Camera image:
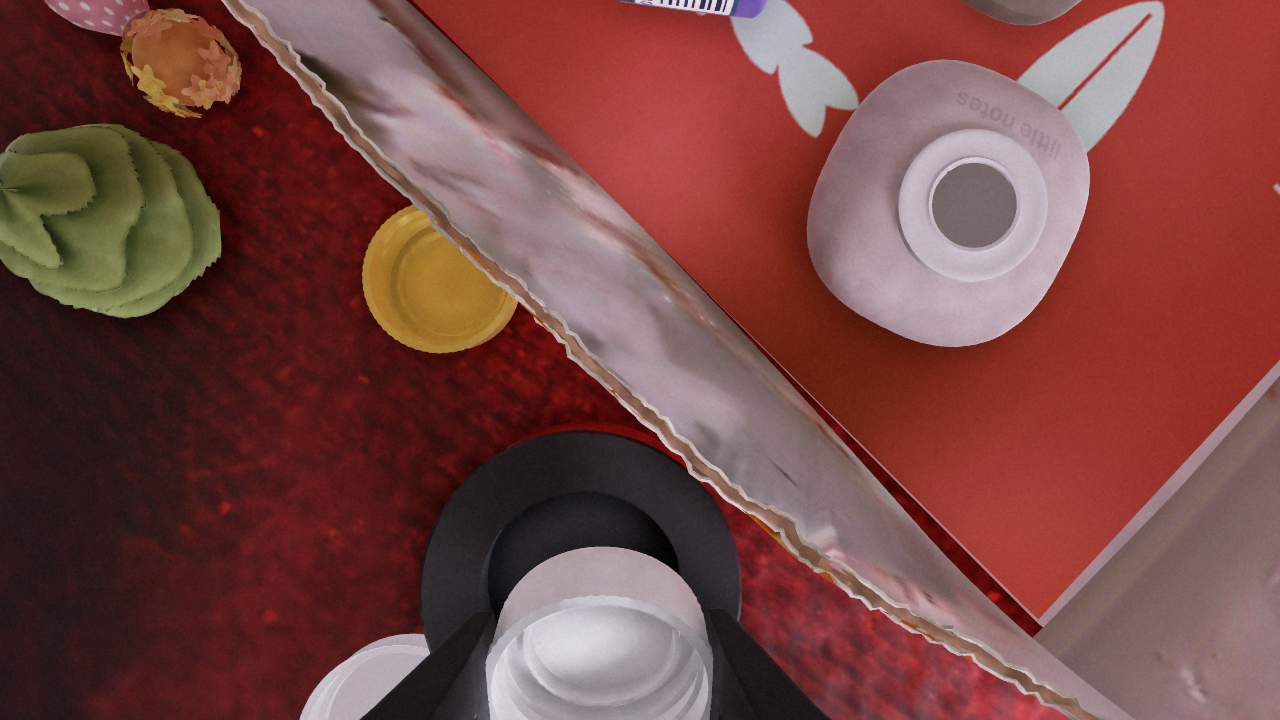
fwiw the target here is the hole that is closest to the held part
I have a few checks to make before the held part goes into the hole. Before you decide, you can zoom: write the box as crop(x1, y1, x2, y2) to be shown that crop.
crop(360, 270, 810, 720)
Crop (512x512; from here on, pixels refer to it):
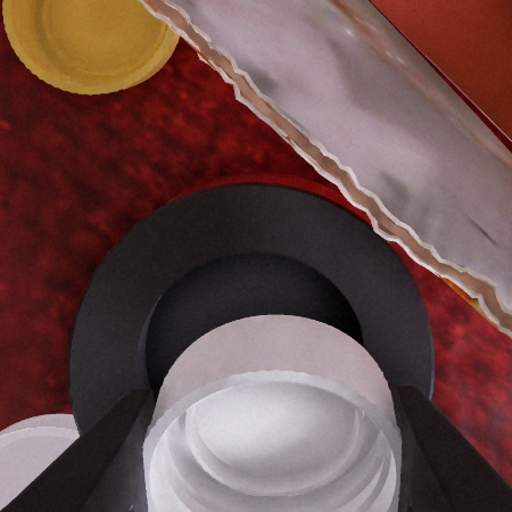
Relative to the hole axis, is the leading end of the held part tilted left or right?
Left
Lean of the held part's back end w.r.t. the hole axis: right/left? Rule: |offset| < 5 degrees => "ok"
ok
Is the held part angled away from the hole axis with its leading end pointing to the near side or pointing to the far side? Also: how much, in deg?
Near side, 21 degrees
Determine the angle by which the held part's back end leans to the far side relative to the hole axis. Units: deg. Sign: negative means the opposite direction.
21
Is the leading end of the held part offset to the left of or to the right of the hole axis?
Right
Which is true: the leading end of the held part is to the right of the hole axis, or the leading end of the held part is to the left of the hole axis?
Right
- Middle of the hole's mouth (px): (252, 366)
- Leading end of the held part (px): (275, 406)
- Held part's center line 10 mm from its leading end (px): (274, 459)
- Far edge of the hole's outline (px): (238, 483)
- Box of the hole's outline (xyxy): [136, 251, 366, 483]
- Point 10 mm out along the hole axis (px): (248, 387)
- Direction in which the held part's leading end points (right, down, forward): [-0.03, -0.34, 0.94]
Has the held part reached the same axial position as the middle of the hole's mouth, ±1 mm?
No
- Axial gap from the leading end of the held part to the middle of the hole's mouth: 16.8 mm
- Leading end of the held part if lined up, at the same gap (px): (245, 404)
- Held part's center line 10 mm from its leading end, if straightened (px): (273, 434)
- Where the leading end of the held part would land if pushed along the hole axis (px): (278, 368)
